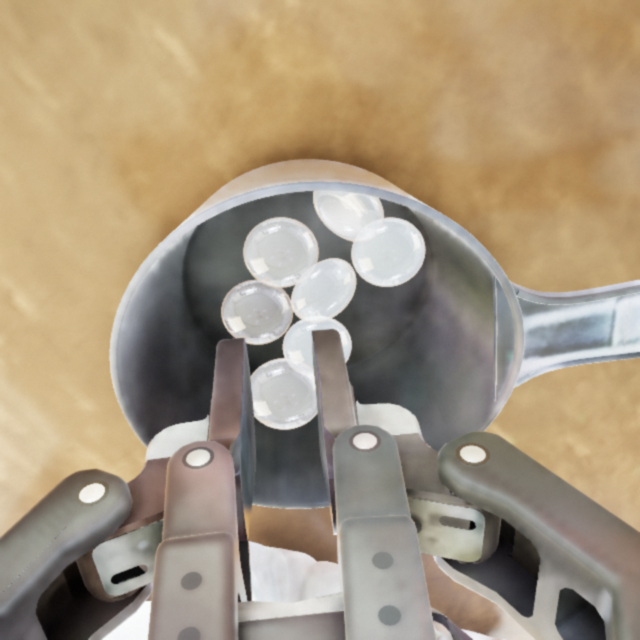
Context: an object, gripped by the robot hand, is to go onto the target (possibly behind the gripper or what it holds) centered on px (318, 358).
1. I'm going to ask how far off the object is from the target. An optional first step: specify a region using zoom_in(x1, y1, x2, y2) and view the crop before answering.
zoom_in(160, 260, 360, 460)
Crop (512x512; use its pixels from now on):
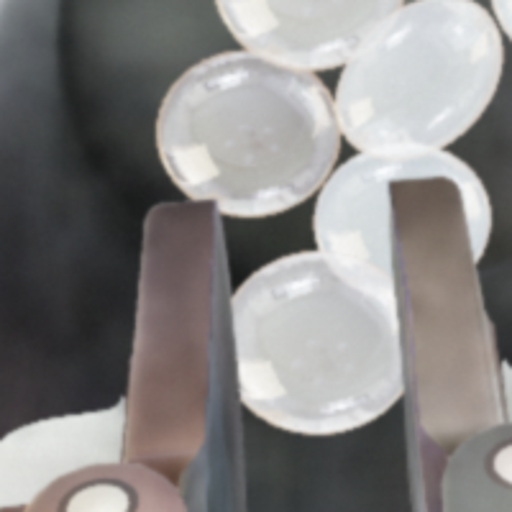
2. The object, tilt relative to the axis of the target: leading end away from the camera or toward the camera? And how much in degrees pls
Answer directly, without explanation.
7 degrees away
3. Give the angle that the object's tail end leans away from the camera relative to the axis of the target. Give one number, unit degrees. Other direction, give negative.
-7
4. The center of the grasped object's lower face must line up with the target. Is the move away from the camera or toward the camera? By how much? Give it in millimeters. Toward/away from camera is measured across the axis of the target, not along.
4 mm away
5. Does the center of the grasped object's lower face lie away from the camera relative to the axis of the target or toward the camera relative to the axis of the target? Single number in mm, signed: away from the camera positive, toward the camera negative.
-4
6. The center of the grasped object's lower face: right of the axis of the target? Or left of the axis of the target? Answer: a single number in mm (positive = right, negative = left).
-9
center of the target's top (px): x=406, y=252
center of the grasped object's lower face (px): x=319, y=325
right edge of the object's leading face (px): x=411, y=316
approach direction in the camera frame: [-0.07, -0.53, 0.84]
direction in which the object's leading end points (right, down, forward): [-0.07, -0.43, 0.90]
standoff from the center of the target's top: 16 mm
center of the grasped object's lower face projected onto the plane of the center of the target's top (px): x=314, y=230
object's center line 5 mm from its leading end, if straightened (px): x=320, y=357
